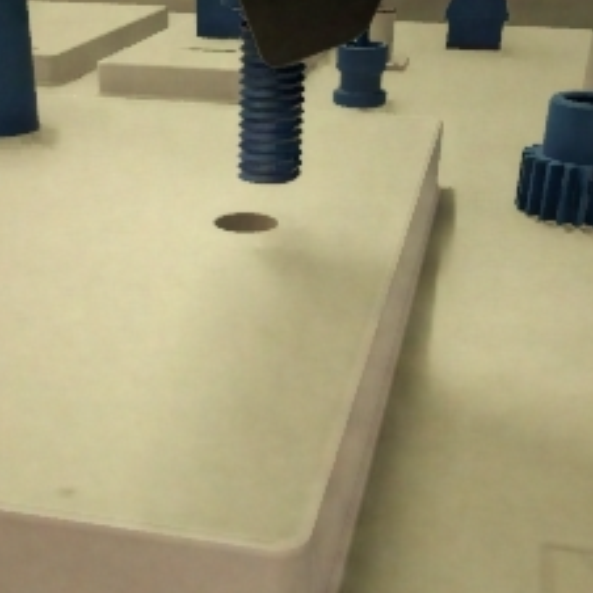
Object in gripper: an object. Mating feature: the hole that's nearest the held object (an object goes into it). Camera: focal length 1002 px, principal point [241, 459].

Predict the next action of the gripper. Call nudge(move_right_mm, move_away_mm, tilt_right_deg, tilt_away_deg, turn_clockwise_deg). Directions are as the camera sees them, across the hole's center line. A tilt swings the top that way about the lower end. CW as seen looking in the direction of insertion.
nudge(-3.0, 8.4, -1, -1, 0)
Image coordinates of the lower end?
[269, 176]
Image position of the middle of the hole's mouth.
[246, 221]
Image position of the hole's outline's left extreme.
[214, 221]
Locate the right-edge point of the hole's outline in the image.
[278, 222]
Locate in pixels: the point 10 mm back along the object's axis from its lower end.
[271, 95]
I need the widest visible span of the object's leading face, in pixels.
64 px
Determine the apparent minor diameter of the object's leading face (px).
17 px
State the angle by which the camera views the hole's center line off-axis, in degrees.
72°
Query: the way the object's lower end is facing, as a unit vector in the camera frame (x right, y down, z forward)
[-0.02, 0.86, 0.50]
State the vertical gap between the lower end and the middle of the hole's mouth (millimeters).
9 mm
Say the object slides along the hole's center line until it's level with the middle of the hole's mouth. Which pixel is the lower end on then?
[267, 241]
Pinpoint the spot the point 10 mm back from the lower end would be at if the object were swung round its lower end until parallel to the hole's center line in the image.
[270, 96]
